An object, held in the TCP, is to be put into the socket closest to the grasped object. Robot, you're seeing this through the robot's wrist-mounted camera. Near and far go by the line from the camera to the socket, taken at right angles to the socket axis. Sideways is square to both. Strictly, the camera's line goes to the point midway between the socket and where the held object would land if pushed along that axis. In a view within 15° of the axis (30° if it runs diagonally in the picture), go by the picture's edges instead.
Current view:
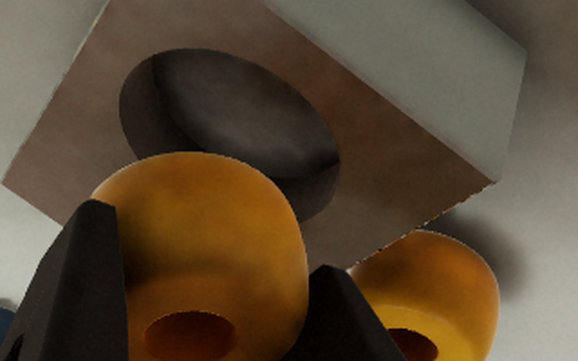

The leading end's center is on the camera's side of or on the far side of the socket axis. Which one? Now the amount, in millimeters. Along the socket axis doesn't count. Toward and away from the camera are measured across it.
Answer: camera's side, 0.4 mm
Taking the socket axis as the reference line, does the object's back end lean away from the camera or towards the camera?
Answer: towards
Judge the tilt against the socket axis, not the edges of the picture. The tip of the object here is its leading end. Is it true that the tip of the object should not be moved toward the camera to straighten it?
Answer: No
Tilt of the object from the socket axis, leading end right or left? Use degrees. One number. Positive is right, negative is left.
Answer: -23
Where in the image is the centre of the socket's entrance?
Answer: [225, 145]
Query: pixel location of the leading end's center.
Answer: [186, 216]
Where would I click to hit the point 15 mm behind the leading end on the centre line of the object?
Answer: [189, 313]
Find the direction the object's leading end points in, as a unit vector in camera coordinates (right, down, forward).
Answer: [-0.06, -0.68, 0.73]
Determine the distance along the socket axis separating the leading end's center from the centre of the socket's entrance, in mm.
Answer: 14.0 mm
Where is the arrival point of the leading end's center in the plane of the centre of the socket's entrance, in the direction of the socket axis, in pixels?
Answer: [227, 144]
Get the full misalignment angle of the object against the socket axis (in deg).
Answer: 26°
